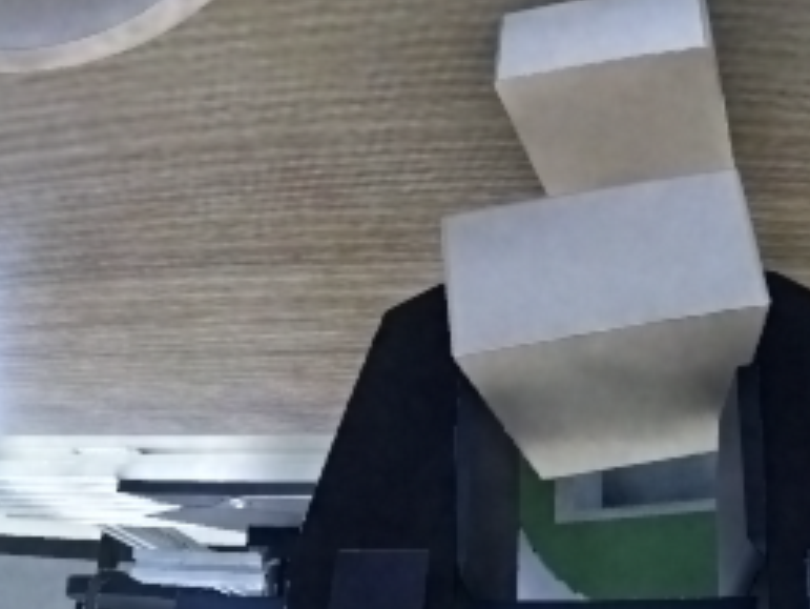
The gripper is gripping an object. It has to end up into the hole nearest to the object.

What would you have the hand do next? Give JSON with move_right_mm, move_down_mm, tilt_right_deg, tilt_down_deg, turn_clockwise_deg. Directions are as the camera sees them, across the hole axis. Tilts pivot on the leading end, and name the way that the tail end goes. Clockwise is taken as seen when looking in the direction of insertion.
{"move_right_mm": 0.5, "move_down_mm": 0.0, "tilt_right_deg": -11, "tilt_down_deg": -7, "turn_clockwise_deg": 7}
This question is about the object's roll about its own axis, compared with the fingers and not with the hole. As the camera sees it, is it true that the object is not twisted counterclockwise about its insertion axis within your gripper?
No
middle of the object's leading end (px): [626, 419]
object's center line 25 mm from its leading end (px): [617, 371]
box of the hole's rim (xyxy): [574, 408, 745, 511]
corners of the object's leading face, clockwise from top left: [529, 390], [709, 360], [726, 448], [541, 480]
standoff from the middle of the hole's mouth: 21.1 mm
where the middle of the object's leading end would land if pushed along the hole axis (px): [654, 460]
